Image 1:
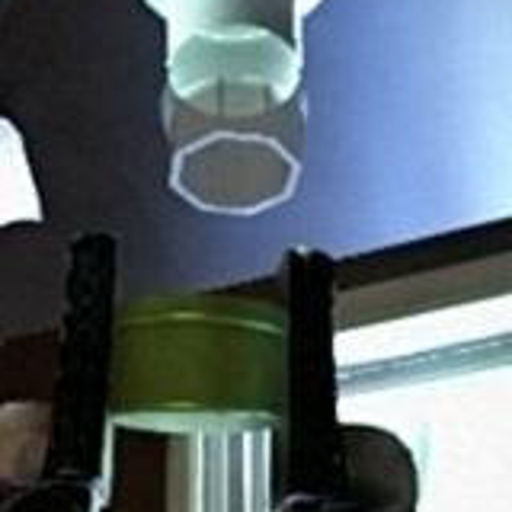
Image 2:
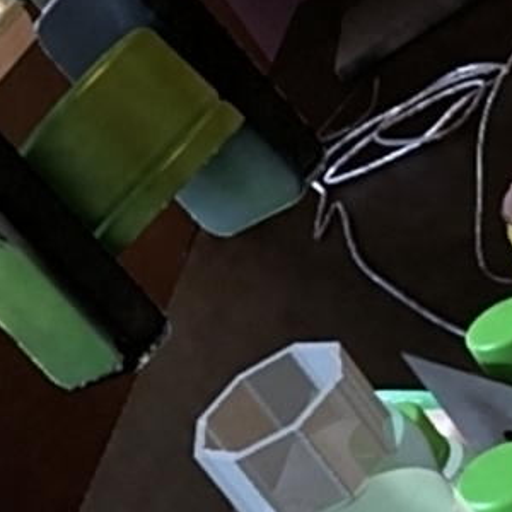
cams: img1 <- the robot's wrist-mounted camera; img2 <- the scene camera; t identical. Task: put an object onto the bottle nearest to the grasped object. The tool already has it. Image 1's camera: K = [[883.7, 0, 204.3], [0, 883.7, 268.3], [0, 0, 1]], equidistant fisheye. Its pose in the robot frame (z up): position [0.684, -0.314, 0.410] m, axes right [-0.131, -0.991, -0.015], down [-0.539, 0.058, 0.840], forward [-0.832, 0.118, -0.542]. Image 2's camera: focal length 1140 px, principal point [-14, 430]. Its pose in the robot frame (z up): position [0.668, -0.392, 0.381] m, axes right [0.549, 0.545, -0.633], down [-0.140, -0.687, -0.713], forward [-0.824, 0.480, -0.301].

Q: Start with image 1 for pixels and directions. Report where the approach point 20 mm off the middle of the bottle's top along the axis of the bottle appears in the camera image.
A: [235, 277]

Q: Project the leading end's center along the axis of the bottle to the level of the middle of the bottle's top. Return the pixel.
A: [202, 176]

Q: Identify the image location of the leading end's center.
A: [199, 316]

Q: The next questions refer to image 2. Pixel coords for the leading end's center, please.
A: [161, 207]

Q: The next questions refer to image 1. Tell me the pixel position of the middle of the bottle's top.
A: [234, 175]

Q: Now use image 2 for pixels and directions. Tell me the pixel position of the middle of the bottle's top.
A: [265, 399]

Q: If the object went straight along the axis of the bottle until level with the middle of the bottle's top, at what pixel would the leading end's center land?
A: [286, 371]

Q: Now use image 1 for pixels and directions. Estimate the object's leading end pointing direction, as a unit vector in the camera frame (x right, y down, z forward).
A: [0.03, -0.96, 0.28]

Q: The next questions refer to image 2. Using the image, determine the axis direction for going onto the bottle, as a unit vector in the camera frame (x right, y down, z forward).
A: [0.63, 0.71, 0.30]

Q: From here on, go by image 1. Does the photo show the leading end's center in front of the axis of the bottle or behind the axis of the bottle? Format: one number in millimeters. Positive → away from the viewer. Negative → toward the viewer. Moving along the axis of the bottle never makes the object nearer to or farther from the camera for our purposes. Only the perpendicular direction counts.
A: 0.2

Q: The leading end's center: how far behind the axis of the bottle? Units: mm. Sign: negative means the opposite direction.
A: 0.2

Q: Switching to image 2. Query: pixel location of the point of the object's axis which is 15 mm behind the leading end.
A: [70, 120]

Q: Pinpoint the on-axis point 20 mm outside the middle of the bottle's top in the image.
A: [171, 278]

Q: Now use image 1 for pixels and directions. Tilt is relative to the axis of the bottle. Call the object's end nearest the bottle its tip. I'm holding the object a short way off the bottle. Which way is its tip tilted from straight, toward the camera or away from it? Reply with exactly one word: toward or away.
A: toward

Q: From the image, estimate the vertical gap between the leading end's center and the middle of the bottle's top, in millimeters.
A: 26.8 mm

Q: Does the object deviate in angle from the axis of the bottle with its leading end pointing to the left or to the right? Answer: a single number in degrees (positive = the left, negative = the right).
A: -1
